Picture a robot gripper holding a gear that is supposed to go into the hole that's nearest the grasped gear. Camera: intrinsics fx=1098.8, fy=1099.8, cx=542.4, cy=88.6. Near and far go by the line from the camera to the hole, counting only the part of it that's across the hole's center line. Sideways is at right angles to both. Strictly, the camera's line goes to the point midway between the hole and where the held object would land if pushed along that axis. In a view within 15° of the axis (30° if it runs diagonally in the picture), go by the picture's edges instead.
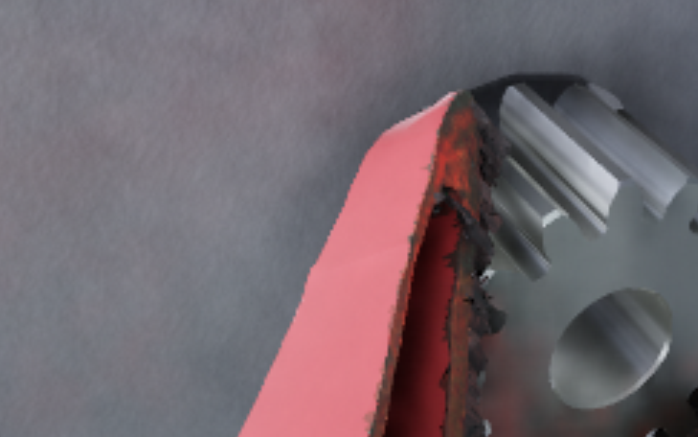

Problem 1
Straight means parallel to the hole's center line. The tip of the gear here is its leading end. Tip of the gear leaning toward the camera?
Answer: No
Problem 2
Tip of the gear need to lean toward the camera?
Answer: Yes
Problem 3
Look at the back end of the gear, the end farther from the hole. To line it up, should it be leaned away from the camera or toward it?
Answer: Away
